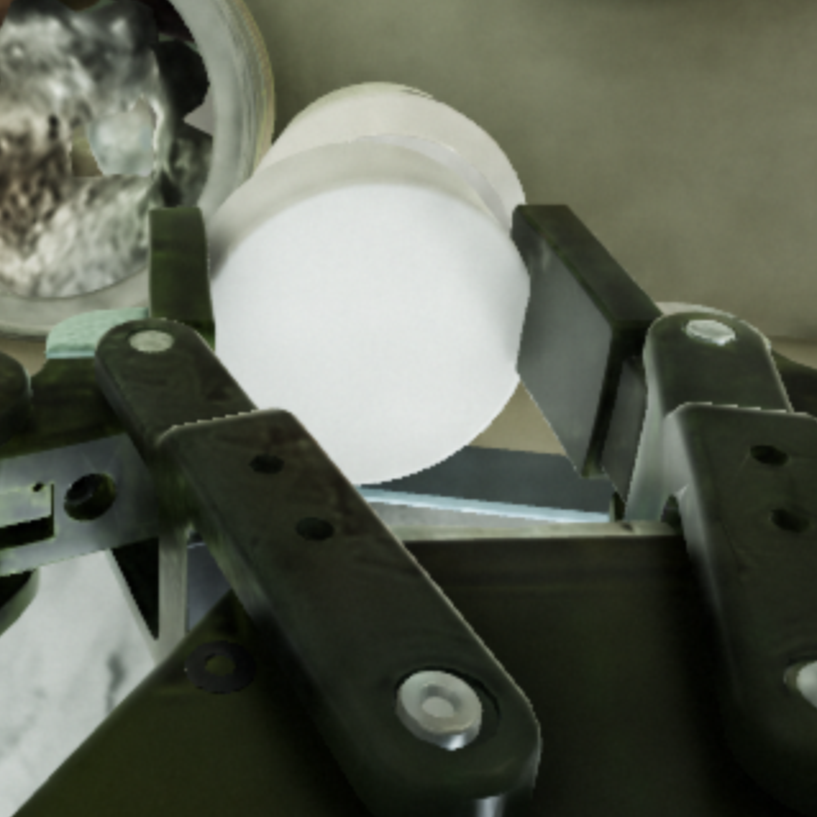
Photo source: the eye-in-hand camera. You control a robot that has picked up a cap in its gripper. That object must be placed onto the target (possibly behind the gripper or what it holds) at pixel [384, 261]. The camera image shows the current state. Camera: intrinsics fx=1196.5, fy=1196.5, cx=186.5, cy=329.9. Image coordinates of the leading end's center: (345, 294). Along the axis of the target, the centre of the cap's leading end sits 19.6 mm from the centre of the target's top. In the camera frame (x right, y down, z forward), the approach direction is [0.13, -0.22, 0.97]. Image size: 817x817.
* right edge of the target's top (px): (516, 264)
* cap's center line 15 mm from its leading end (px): (363, 341)
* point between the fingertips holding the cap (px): (349, 263)
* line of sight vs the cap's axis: 27.0 deg
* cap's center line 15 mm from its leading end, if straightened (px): (344, 316)
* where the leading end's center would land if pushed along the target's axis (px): (345, 271)
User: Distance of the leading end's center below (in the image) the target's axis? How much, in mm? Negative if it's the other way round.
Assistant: 1.8
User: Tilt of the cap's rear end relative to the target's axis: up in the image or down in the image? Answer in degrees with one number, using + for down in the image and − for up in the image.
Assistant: 13.7
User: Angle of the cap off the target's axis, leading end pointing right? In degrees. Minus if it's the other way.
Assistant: -9.9
